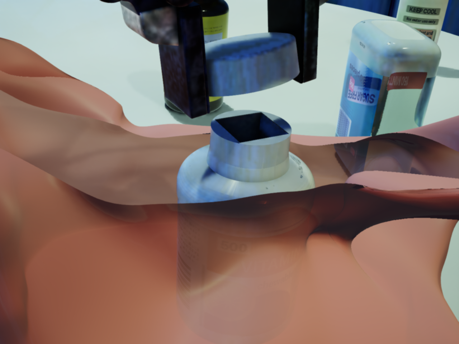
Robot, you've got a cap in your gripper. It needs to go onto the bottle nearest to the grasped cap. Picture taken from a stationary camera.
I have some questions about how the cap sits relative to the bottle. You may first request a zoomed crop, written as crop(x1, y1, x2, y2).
crop(80, 10, 280, 210)
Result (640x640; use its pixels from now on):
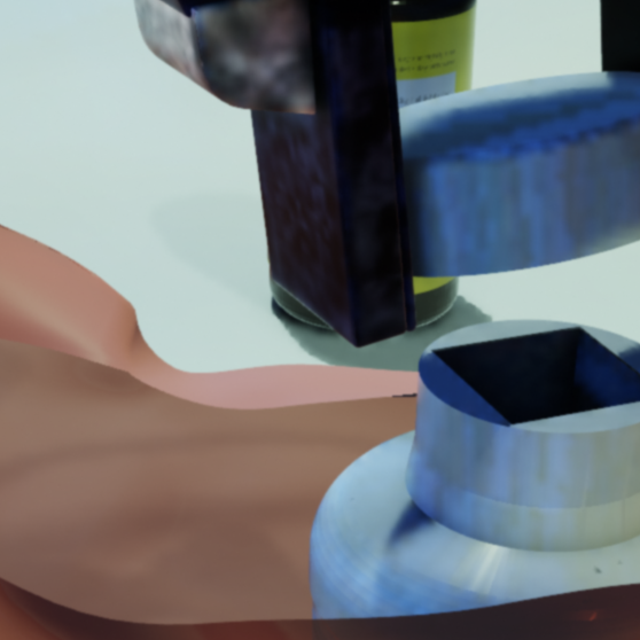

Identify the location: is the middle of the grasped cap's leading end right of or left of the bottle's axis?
Left

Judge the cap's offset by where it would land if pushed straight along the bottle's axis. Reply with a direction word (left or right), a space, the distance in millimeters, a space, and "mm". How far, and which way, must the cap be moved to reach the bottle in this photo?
right 4.0 mm

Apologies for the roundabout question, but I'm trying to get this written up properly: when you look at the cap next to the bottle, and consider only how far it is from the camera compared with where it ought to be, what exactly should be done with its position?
Move it farther from the camera

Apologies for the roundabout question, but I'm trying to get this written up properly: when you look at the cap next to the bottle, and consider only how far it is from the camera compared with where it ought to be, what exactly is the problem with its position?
It's too close to the camera

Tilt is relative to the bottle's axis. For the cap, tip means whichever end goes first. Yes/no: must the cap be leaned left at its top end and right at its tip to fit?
no

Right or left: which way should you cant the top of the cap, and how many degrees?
Right, 13 degrees

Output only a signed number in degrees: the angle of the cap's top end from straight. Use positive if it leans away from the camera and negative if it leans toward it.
7

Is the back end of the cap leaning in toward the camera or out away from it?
away

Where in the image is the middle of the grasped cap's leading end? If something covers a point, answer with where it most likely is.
(525, 221)

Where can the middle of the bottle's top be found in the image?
(547, 372)

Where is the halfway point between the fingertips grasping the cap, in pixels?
(520, 261)

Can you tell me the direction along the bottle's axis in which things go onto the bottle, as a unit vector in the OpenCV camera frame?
[-0.06, 0.86, 0.51]

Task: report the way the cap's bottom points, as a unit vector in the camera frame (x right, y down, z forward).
[0.17, 0.91, 0.39]

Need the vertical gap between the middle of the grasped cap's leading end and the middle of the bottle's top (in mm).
20.7 mm

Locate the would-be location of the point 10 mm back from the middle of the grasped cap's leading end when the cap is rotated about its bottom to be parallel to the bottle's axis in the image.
(532, 134)

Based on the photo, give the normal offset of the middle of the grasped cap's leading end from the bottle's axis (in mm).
6.5 mm

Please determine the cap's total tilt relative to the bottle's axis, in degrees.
15°
